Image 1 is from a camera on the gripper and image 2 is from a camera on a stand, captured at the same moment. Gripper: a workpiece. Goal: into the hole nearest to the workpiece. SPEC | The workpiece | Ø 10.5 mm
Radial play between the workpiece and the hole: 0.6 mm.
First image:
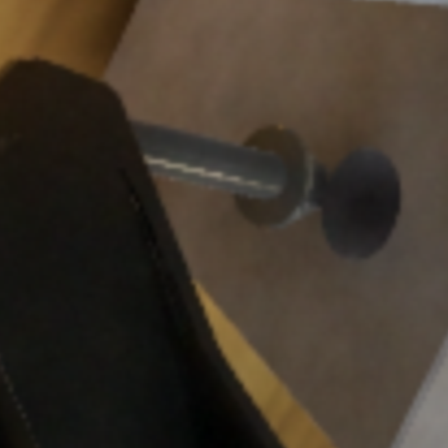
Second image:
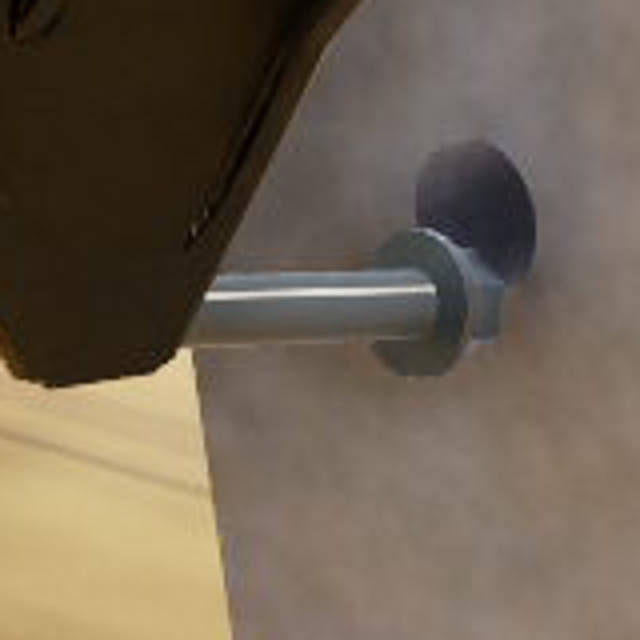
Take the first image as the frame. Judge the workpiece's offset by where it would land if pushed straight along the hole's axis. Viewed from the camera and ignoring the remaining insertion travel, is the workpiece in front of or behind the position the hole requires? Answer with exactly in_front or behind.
behind
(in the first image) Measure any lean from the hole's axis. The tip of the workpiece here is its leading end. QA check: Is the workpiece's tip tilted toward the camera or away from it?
The tip is tilted 10° away from the camera.
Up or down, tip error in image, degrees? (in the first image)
Up 3°
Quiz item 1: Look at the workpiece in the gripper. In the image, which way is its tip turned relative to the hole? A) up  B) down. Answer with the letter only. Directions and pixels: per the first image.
A
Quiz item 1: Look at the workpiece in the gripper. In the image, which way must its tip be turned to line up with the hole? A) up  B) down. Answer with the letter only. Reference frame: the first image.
B
